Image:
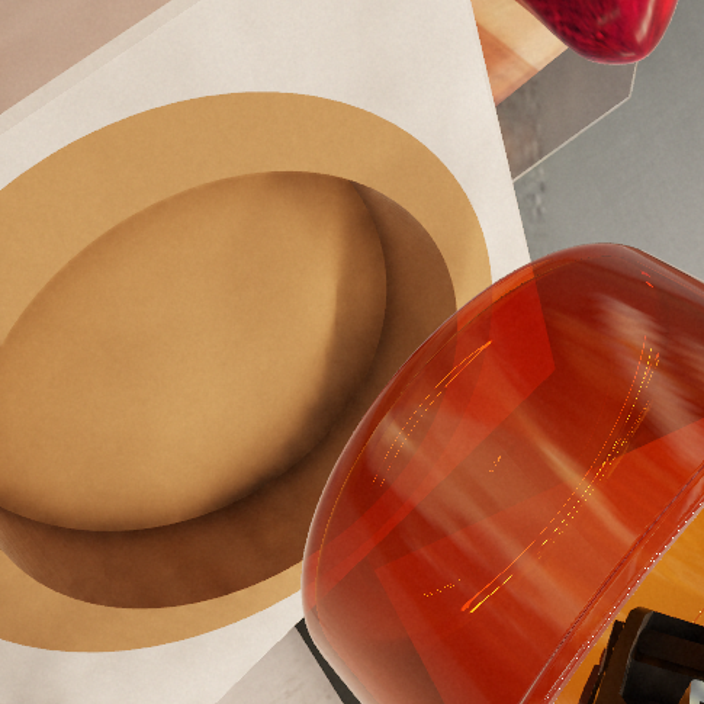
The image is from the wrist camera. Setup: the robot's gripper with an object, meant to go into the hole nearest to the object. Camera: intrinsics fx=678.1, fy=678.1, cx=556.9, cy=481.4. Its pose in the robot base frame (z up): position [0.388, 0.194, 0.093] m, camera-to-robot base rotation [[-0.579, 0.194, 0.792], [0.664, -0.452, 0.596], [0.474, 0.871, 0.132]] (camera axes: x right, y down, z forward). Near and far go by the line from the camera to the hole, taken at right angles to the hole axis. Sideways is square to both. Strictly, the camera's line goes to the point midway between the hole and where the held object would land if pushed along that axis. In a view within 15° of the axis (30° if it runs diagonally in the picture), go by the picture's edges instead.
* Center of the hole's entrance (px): (275, 418)
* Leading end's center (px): (501, 463)
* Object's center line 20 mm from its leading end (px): (592, 536)
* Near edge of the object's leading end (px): (406, 344)
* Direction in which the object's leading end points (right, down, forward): [-0.73, -0.57, 0.37]
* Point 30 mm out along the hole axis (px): (387, 525)
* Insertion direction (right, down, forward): [-0.73, -0.58, 0.37]
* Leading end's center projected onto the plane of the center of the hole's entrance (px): (375, 361)
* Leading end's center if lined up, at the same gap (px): (401, 538)

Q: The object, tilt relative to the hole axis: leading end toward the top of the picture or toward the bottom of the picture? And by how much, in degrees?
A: Down, 0.4 deg

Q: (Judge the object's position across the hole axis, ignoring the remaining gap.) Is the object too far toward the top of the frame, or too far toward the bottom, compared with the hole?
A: Too far toward the top

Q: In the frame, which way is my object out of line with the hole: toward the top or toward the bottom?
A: top

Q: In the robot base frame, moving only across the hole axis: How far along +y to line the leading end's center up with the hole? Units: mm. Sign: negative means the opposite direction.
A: -20.6

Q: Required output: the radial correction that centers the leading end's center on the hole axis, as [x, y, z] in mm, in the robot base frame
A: [2.5, -20.6, 1.9]

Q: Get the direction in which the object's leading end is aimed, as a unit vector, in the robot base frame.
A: [0.60, -0.01, -0.80]

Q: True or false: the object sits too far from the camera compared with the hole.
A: True

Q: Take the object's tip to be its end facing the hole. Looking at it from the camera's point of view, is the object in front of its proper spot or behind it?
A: behind

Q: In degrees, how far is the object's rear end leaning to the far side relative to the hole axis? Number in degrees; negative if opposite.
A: 0.4

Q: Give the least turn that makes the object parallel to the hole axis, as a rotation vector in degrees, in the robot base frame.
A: [0, 0, 0]
